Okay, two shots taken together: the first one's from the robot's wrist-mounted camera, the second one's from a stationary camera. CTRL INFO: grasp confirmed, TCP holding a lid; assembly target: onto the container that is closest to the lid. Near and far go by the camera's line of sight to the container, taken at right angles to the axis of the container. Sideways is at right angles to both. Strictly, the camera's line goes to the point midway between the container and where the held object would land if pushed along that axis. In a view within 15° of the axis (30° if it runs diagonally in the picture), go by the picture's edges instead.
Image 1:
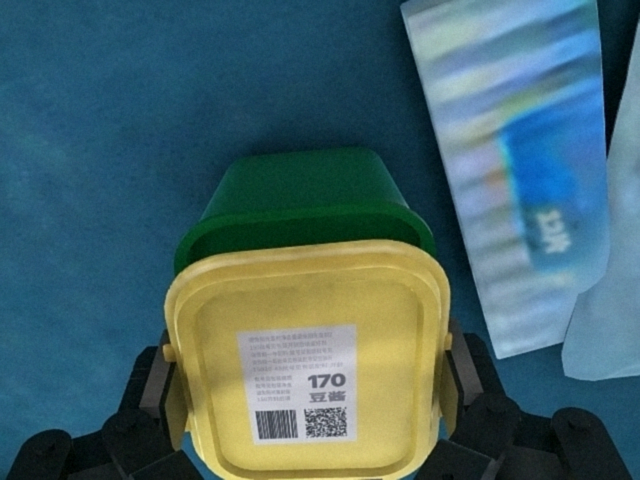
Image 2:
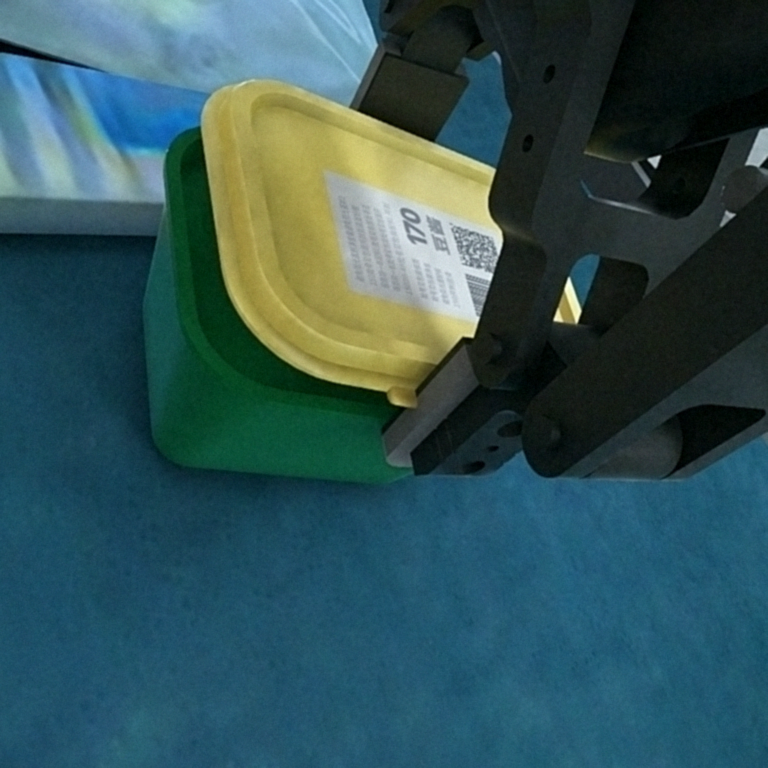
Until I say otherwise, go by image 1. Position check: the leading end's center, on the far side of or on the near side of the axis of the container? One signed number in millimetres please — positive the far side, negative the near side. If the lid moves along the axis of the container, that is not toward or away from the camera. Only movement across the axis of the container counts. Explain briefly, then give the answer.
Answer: Image 1: leading end at (310, 375), container at (308, 338)
Image 2: leading end at (414, 257), container at (373, 281)
Let g be the gap along the axis, d the offset away from image 1's camera, and s the offset to the right in image 1
s ≈ 0.4 mm
In image 1 it looks 10.6 mm out along the axis: 0.69 g + 0.72 d = 10.6
In image 2 it looks 3.4 mm across the axis (right is positive): 0.79 d - 0.61 s = 3.4
Solving: g = 10.5 mm, d = 4.6 mm
=> 4.6

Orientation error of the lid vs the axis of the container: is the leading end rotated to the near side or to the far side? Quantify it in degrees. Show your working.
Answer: If it were straight, the lid would be seen about 47° from end-on
It's seen about 48° from end-on
Its back end leans 48 - 47 = 1° to the far side, so its leading end points to the near side
=> Near side, 1°

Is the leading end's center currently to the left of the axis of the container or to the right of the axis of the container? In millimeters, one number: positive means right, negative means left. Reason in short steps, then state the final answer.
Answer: Leading end at (310, 375), container at (308, 338)
Gap along the axis ≈ 10.6 mm
Pushed straight on, it lands at (309, 349)
Its miss has a component of 1.2 px right
Scale that way ≈ 3.31 px/mm
Offset = 1.2 / 3.31 = 0.4 mm
=> 0.4

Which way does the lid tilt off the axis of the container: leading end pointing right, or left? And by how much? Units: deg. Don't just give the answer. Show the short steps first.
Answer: Leading end at (310, 375)
10 mm back along its center line: (310, 402)
If it were straight, that would be at (310, 402)
The difference has a component of 0.2 px right
At about 3.59 px/mm, that's 0.2 / 3.59 = 0.1 mm
Its back end leans asin(0.1 / 10) = 1° that way, so its leading end points left
=> Left, 1°
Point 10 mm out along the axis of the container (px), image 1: (308, 363)
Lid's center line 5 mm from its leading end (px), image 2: (427, 242)
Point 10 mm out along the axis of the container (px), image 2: (396, 254)
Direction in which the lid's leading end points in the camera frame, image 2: [-0.54, 0.50, 0.68]
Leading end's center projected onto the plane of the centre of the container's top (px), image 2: (389, 285)

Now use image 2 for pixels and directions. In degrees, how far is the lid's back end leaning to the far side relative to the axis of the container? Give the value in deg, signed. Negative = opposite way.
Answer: 1
